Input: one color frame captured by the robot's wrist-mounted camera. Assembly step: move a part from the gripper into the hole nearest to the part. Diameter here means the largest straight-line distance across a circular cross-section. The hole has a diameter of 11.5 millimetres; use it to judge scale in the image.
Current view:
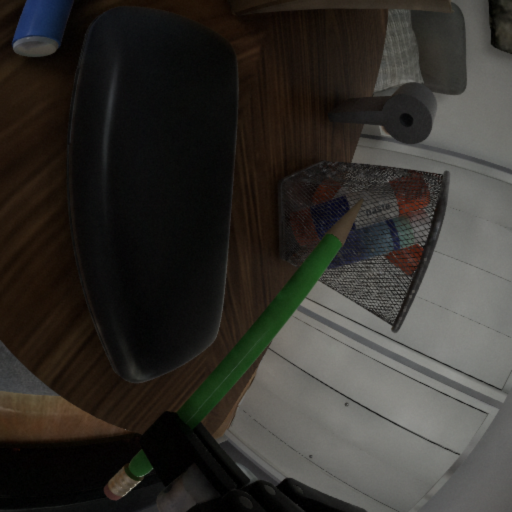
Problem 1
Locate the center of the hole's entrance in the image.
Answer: (406, 120)
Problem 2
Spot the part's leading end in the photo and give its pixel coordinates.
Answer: (362, 199)
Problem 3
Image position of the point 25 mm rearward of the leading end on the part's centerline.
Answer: (333, 240)
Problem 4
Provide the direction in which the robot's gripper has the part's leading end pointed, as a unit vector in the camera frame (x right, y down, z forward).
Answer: [0.63, -0.75, 0.20]
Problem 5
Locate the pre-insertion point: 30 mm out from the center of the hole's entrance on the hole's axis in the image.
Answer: (398, 133)
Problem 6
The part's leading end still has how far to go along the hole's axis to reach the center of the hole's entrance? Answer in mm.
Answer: 114.4 mm
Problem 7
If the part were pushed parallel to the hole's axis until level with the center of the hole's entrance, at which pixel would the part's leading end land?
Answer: (409, 119)
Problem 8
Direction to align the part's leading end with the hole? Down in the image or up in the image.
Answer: Down
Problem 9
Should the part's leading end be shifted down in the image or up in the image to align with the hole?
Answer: Down
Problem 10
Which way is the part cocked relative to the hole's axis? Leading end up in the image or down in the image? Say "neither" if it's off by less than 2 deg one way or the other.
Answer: Up
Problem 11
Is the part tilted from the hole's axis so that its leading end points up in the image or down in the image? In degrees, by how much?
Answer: 12 deg up
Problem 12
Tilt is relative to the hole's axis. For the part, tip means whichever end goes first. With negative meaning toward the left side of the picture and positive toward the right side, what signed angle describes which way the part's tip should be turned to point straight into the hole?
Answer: -3°
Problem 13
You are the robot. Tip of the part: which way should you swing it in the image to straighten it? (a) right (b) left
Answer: b
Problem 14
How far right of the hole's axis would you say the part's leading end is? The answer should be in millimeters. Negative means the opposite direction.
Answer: 2.0
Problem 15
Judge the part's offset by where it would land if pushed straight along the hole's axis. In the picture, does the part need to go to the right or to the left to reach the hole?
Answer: It needs to go to the left.
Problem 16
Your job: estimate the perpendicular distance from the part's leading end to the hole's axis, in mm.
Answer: 2.9
